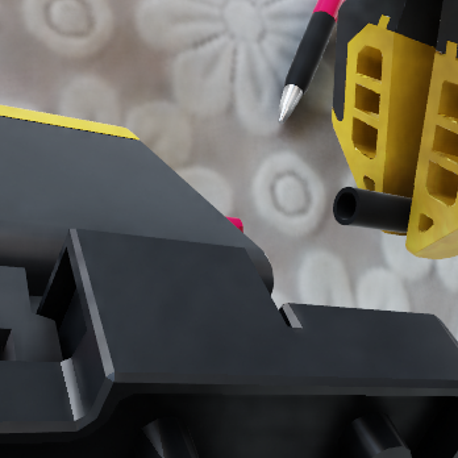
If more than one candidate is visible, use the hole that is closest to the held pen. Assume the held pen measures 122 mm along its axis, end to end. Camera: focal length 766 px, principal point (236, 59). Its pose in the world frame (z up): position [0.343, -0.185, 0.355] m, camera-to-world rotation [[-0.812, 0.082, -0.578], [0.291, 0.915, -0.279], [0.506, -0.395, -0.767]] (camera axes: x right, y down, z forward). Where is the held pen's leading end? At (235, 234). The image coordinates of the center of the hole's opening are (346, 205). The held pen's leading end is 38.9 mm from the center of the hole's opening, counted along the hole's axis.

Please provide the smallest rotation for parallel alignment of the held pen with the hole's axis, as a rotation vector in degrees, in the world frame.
[-2, -6, 2]
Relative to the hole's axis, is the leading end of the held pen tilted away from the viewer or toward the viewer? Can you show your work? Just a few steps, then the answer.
If it were straight, the held pen would be seen about 53° from end-on
It's seen about 59° from end-on
Its rear end leans 59 - 53 = 6° away from the viewer, so its leading end points toward the viewer
Answer: Toward
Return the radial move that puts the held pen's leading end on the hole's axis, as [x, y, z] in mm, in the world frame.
[-3.1, -10.9, -0.3]
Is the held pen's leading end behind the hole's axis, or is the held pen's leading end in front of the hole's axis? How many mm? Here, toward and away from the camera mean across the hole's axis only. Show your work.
Leading end at (235, 234), hole at (346, 205)
Gap along the axis ≈ 38.9 mm
Pushed straight in, it lands at (351, 247)
Its miss has a component of 10.0 px toward the viewer
Scale that way ≈ 2.65 px/mm
Offset = 10.0 / 2.65 = 3.8 mm
Answer: In front, 3.8 mm
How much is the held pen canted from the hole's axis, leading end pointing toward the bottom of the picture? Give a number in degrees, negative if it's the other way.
0
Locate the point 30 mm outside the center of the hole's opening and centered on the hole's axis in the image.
(260, 192)
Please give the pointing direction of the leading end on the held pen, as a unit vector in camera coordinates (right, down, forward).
[0.85, 0.21, 0.48]
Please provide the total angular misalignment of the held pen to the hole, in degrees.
6°
